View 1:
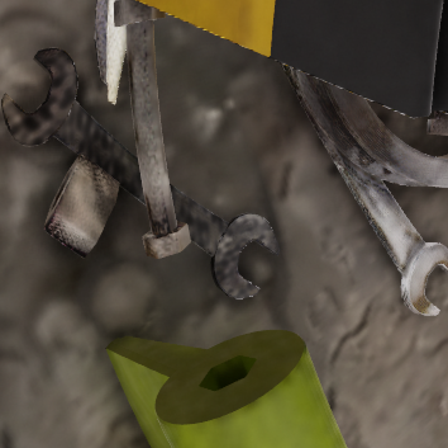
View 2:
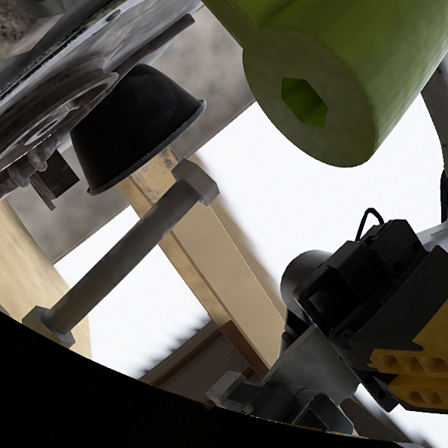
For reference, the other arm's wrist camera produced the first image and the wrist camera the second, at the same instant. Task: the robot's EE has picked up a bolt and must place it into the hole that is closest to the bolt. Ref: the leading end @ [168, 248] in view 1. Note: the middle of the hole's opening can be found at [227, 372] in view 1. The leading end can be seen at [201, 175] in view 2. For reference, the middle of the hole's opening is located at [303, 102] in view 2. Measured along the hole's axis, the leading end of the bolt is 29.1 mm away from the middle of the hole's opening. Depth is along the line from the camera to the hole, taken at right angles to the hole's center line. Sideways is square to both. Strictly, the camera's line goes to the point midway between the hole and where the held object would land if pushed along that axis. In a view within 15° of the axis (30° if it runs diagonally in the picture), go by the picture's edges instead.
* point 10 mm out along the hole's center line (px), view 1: [211, 330]
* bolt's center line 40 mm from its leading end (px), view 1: [140, 46]
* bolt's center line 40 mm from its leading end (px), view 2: [69, 310]
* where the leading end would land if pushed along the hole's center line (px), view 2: [291, 96]
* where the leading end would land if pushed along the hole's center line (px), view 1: [214, 376]
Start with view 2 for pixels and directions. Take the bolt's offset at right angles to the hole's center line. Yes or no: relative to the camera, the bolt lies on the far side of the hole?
Yes
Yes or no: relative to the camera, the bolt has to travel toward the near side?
Yes
